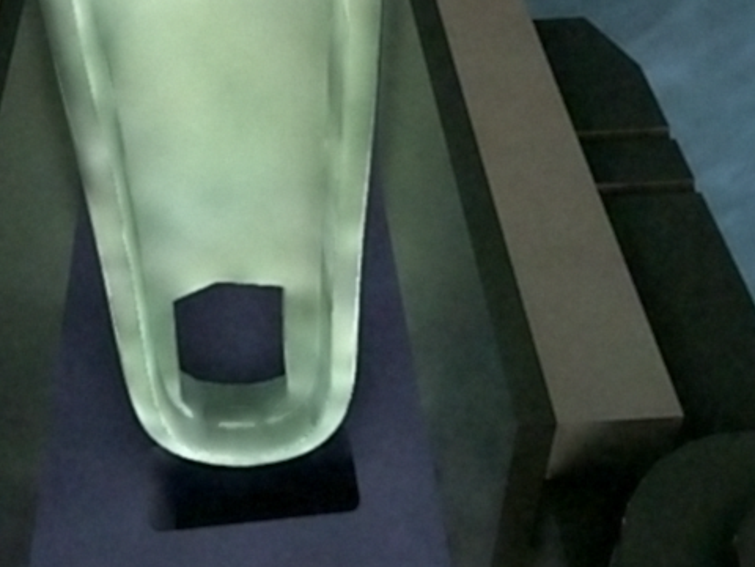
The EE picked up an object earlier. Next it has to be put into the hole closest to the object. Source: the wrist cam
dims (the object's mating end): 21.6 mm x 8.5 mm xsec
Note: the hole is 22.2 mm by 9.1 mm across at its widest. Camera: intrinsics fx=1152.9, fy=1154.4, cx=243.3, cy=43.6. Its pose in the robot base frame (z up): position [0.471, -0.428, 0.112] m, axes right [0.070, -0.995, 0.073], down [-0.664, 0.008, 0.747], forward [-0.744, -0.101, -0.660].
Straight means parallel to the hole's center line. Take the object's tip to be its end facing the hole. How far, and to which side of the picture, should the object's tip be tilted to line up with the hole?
6° to the right
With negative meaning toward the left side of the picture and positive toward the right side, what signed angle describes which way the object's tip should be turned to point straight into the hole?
+6°
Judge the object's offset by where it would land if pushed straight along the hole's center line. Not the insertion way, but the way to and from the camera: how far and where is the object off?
3.9 mm too far from the camera
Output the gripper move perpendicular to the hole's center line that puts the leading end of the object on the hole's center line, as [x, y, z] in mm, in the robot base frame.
[0.0, 0.1, 4.1]
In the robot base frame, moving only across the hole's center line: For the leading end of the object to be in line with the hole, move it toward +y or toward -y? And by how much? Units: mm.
+y, 0.1 mm
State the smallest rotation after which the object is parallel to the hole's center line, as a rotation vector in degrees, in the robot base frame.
[1, -4, 6]
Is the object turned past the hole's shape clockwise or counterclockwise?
clockwise
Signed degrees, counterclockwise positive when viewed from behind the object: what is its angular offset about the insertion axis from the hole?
-2
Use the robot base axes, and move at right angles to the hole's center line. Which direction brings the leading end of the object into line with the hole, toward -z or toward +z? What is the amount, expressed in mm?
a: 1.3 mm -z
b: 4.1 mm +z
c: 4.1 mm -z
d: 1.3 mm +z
b
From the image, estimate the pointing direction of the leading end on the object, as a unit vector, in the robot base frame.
[-0.99, -0.11, 0.08]
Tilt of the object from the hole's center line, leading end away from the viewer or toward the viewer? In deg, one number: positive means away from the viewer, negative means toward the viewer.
-3
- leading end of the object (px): x=245, y=431
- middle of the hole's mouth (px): x=250, y=477
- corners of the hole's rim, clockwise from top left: x=146, y=446, x=350, y=423, x=361, y=510, x=146, y=534
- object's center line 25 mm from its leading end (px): x=232, y=297
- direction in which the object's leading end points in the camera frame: [0.05, 0.72, 0.70]
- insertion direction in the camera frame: [0.14, 0.65, 0.75]
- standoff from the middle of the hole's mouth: 2.1 mm
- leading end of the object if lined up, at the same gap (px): x=247, y=470
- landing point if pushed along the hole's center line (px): x=247, y=439
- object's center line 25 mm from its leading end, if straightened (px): x=207, y=320
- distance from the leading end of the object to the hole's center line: 4.1 mm
